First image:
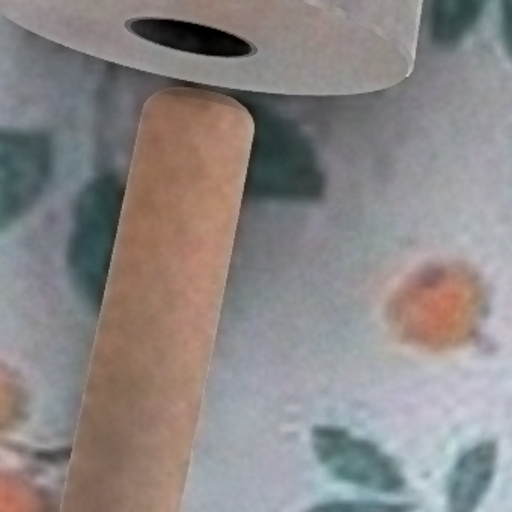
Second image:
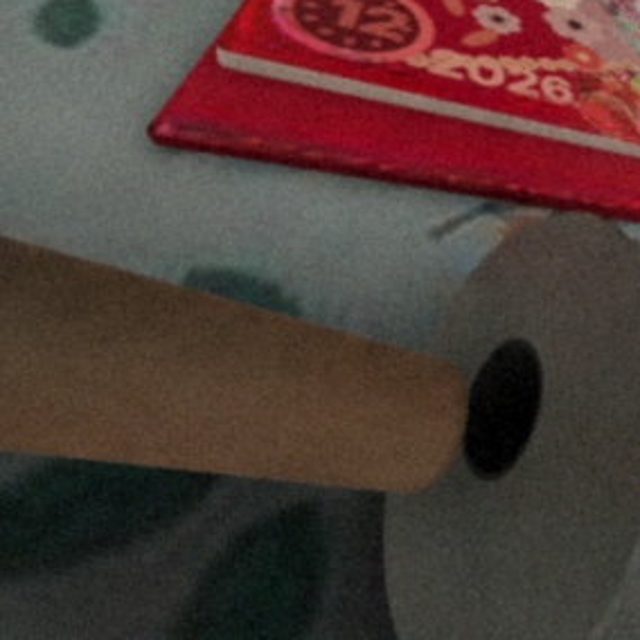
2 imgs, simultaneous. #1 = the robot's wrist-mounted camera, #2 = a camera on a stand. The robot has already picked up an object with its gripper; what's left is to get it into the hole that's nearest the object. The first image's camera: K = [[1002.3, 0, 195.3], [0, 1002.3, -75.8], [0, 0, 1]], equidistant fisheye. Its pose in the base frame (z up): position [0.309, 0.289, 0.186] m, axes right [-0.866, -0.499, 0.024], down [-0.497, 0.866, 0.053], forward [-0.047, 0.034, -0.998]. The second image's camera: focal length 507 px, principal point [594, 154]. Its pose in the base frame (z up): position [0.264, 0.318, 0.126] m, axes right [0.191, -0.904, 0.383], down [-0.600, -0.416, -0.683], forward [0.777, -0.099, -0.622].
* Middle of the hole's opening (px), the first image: [190, 38]
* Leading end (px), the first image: [203, 90]
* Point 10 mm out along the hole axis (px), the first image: [175, 109]
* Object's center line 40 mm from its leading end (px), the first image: [147, 378]
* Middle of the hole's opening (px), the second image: [500, 404]
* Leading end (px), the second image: [451, 427]
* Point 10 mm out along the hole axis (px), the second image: [439, 389]
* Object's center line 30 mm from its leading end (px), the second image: [196, 377]
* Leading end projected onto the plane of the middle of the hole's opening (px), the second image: [488, 435]
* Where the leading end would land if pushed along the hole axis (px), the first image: [212, 47]

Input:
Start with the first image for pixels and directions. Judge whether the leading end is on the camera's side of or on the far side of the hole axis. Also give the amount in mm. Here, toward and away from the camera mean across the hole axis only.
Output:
Far side, 2.6 mm

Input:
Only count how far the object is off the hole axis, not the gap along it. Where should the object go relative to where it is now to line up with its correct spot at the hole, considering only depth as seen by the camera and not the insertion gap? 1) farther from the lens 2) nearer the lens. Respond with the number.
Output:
2

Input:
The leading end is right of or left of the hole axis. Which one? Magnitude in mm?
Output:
Right, 3.2 mm

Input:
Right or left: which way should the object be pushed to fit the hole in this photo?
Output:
It should be pushed to the left.

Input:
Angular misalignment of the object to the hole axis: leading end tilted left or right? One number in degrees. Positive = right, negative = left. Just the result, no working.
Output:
-0.5

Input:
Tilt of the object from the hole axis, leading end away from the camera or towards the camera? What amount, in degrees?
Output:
Towards, 0.1°

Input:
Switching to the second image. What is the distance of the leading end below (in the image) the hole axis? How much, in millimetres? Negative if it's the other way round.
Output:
+4.0

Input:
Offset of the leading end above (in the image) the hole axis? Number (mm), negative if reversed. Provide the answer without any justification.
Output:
-4.0
